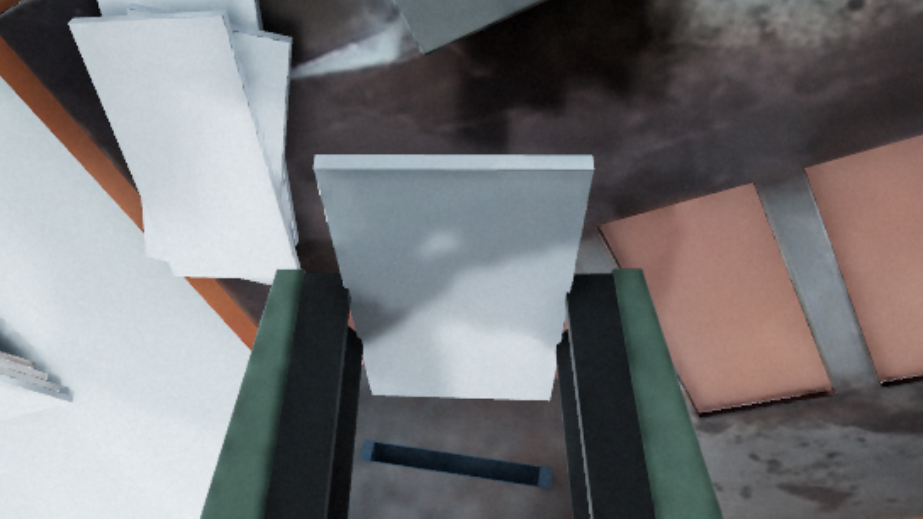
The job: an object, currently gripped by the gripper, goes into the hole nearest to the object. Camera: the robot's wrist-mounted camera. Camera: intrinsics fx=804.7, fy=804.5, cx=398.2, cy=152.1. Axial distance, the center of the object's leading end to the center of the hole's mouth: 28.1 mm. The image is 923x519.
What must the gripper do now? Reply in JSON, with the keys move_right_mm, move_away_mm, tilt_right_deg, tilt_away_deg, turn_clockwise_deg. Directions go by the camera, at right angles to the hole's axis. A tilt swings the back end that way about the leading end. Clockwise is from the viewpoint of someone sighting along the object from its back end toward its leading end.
{"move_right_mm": 0.0, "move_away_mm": 1.7, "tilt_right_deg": 2, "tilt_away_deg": 15, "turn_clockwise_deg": 6}
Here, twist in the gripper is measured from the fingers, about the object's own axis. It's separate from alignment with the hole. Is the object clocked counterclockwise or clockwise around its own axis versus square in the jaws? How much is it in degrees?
1° clockwise
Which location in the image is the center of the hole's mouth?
(455, 463)
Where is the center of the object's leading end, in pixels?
(460, 392)
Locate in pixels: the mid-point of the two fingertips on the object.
(457, 312)
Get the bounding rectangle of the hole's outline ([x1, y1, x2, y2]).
[370, 442, 540, 486]
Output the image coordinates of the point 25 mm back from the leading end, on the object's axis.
(458, 337)
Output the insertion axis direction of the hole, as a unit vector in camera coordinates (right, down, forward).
[0.00, 0.80, 0.61]
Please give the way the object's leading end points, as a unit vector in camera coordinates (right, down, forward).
[0.07, 0.62, 0.78]
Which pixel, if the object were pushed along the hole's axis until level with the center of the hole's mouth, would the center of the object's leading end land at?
(454, 470)
